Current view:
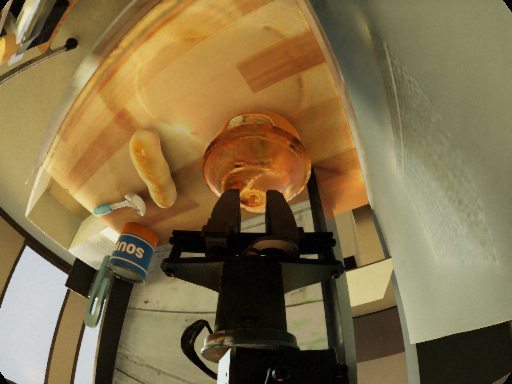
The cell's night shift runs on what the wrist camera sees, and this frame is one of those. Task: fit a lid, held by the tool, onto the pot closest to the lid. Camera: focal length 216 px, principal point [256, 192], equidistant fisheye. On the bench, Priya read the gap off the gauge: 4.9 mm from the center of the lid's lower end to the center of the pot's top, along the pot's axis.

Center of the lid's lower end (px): [254, 175]
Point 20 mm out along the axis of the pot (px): [255, 189]
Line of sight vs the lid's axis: 44.8°
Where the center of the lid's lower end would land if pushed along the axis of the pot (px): [254, 172]
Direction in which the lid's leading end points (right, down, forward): [0.01, -0.75, 0.66]
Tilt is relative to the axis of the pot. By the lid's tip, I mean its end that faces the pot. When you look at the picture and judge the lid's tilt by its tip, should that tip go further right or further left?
The tip should go further right.
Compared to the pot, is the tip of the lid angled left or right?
Left.
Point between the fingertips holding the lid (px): [253, 201]
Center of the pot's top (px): [256, 172]
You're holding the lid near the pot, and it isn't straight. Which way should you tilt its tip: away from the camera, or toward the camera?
away
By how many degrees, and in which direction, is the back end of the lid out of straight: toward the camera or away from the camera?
3.7°, away from the camera
